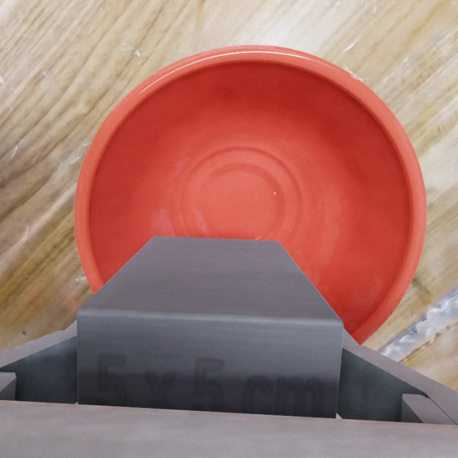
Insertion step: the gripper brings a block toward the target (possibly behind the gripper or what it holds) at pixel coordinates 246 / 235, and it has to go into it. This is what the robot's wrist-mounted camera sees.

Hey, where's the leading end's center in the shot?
x=213, y=297

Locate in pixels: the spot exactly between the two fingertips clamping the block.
x=212, y=329

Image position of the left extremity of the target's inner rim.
x=85, y=241

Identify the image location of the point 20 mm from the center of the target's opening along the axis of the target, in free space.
x=250, y=253

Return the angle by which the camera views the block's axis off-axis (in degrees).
30

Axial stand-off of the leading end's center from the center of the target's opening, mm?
11 mm

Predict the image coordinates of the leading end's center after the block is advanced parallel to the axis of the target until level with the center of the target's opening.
x=215, y=283

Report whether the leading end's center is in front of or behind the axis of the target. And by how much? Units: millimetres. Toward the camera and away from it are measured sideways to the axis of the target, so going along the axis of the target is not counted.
24 mm behind

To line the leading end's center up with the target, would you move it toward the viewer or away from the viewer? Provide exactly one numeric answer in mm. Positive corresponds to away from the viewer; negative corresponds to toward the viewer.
-24

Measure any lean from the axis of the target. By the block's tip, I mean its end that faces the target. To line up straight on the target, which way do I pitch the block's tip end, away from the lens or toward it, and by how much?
Toward the lens, 5°

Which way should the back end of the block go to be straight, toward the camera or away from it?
Away from the camera, by 5°.

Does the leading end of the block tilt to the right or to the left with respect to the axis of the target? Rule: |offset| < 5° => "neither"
neither

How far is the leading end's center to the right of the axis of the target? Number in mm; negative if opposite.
-16

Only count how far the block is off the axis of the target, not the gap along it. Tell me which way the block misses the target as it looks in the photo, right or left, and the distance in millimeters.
Left, 16 millimeters
